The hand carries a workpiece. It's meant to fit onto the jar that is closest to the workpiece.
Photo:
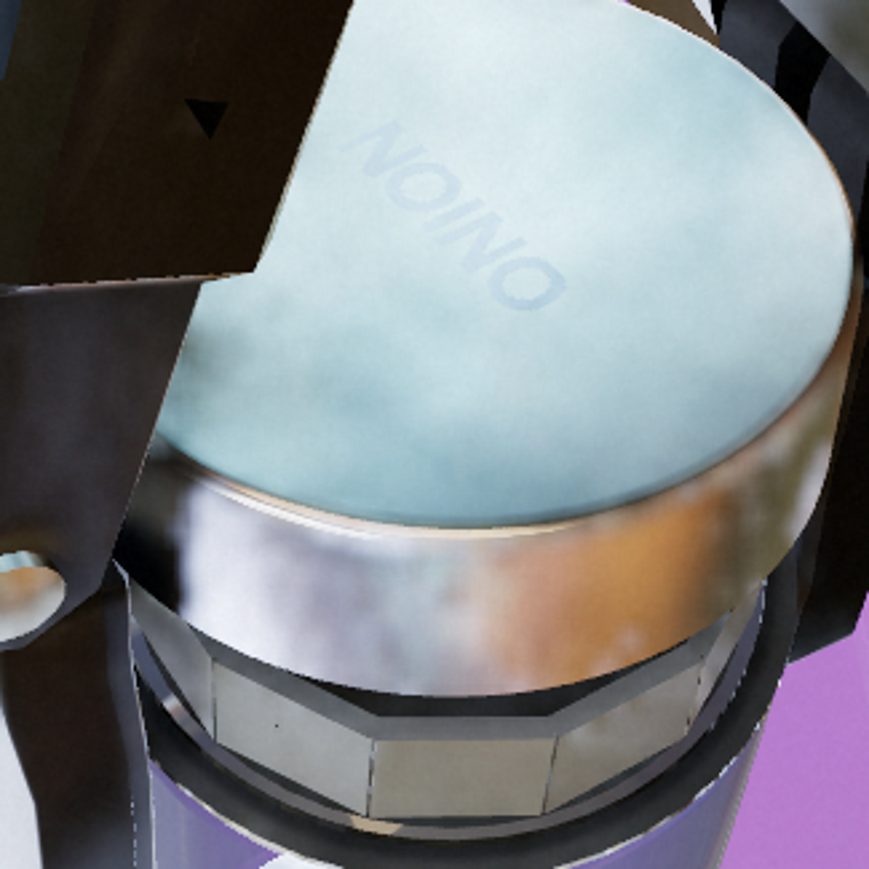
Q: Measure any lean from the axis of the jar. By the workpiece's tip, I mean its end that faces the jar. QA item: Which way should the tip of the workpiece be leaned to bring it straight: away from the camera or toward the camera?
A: The tip should be leaned 7° away from the camera.
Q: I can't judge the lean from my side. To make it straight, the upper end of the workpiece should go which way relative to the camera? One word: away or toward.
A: toward
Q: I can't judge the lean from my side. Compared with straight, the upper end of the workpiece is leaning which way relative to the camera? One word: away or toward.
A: away
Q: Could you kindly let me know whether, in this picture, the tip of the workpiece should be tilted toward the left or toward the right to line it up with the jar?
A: The tip should be tilted toward the left.
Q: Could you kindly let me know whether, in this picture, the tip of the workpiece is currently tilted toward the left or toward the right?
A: The tip is tilted toward the right.
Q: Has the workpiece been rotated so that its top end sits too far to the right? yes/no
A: no
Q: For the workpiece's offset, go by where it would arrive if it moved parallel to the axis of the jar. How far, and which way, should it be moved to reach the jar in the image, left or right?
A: 0.8 mm right
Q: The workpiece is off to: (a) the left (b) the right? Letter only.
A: a
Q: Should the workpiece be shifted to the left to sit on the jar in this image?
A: No
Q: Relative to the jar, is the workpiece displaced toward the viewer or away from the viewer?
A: Away from the viewer
